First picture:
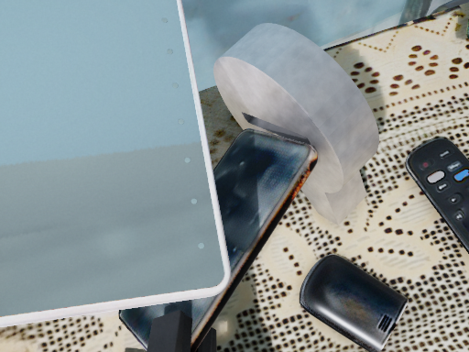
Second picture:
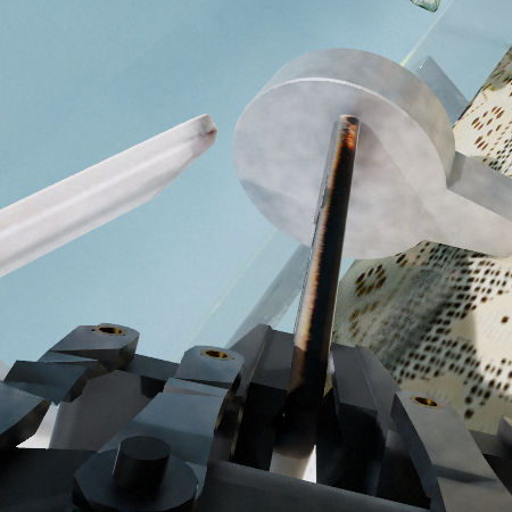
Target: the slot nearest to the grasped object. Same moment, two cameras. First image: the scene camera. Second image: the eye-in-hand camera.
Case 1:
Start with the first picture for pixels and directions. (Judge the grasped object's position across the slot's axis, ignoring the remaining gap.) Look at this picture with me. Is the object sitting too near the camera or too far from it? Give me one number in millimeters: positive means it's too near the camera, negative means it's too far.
+7.3 mm

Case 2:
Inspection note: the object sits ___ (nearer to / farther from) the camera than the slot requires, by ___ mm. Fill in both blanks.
Nearer to, 7.3 mm

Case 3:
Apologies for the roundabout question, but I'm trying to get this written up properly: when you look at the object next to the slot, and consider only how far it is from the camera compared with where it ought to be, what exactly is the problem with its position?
It's too close to the camera

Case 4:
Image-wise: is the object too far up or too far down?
Too far down

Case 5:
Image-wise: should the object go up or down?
Up

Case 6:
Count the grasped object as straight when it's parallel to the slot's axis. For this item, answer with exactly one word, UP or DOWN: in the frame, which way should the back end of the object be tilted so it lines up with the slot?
UP
